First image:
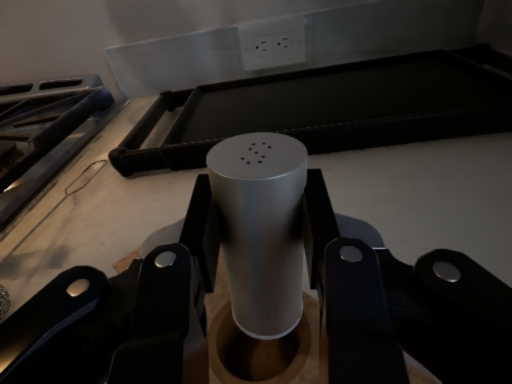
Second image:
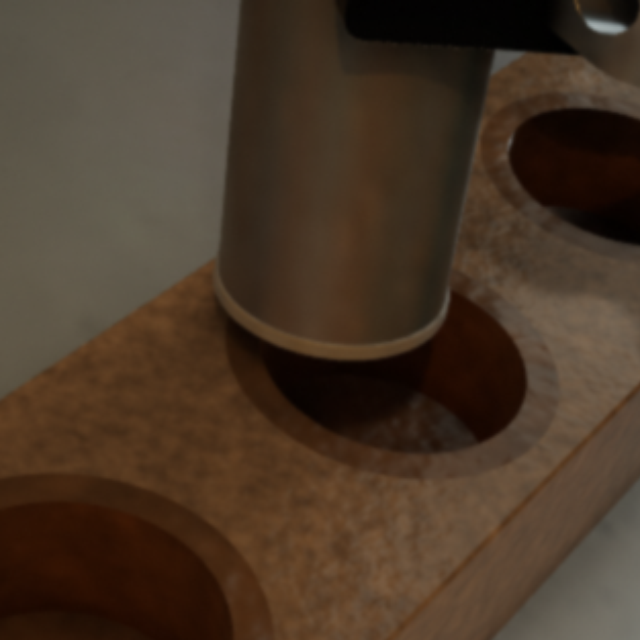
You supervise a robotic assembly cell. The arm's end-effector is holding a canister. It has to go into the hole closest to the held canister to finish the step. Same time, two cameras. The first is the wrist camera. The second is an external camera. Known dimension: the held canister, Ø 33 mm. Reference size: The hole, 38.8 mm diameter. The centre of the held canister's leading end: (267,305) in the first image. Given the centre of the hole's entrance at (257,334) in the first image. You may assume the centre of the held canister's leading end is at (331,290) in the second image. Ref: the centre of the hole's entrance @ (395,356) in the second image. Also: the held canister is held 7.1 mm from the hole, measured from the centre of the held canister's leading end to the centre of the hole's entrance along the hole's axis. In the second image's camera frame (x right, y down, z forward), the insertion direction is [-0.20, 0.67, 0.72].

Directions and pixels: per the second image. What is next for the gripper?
Tilt the canister's upper end 3° to the right and 4° toward the viewer, pivoting on its leading end. Move the canister 11.0 mm to the right and 2.2 mm toward the viewer. Then slide it straight in.
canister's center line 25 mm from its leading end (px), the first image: (264,269)
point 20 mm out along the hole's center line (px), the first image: (250,310)
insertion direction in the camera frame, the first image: [0.15, 0.79, 0.59]
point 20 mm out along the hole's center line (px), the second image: (424,245)
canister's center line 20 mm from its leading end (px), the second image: (349,164)
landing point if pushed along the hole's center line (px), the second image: (322,328)
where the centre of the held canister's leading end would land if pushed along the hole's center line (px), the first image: (269,314)

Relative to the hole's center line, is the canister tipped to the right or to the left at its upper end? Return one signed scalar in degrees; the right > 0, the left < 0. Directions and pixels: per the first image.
5

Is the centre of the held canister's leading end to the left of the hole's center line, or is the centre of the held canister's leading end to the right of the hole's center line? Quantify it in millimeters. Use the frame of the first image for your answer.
7.5 mm right

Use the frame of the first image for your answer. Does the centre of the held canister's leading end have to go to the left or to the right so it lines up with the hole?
left
